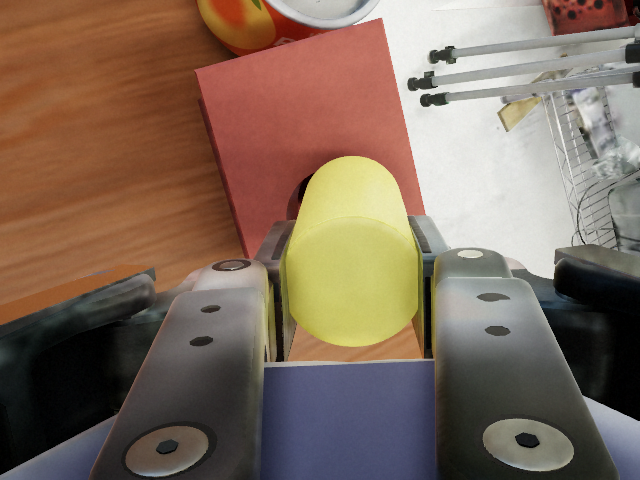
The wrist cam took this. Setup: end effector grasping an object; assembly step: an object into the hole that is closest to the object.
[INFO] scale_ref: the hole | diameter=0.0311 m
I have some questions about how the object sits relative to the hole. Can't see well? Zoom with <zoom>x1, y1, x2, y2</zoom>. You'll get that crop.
<zoom>220, 40, 450, 270</zoom>
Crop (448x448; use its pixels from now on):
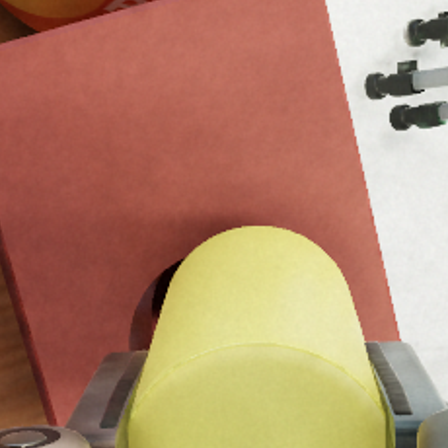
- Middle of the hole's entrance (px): (224, 346)
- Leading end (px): (257, 318)
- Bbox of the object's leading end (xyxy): [164, 225, 352, 406]
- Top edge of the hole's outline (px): (225, 249)
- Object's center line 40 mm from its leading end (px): (257, 410)
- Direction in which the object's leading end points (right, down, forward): [0.06, -0.34, 0.94]
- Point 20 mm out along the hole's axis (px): (219, 369)
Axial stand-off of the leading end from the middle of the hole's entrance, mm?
Unclear from nearly end-on: roughly 1 to 20 mm. A side view would help.
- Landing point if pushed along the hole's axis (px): (257, 315)
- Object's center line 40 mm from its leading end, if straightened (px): (255, 367)
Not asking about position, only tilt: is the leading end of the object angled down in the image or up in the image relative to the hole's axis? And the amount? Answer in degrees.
Up, 7.8°
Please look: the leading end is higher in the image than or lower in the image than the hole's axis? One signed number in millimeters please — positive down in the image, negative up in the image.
-5
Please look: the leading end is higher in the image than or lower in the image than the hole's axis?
Higher
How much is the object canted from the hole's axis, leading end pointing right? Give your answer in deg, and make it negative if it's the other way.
-0.4
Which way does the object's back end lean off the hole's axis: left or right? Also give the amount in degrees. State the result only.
Right, 0.4°
